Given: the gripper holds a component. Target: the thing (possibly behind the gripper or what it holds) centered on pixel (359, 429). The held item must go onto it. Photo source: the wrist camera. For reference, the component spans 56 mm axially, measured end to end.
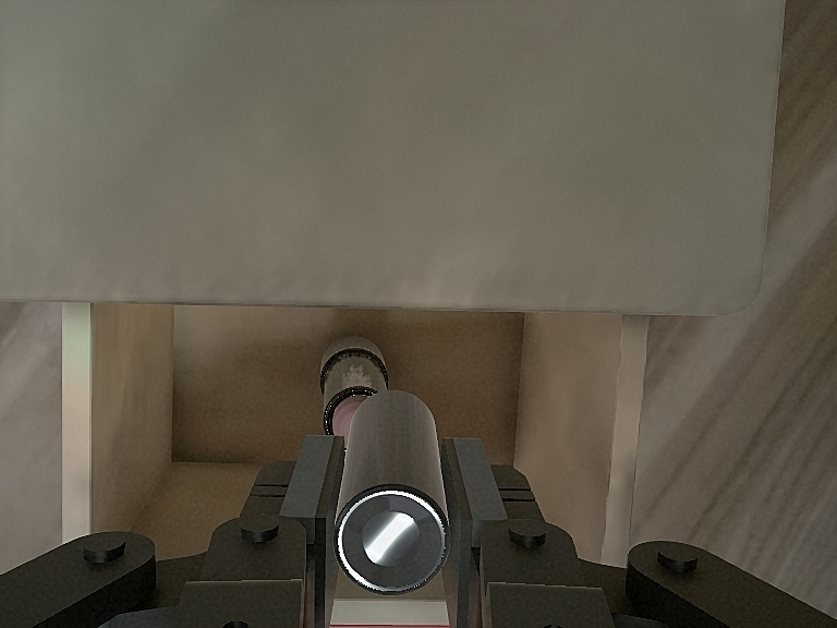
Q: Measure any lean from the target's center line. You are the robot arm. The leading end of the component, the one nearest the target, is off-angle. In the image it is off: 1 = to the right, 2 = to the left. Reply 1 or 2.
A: 1
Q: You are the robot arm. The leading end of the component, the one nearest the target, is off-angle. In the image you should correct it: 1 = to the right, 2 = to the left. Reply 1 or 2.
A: 2
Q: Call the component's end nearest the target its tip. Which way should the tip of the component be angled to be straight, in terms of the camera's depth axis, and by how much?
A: Away from the camera, 2°
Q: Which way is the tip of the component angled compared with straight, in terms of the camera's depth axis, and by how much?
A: Toward the camera, 2°
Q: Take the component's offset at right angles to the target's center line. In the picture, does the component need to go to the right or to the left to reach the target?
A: It needs to go to the left.
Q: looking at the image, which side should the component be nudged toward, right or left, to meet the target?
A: left
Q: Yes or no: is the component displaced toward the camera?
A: No
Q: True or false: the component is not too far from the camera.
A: False
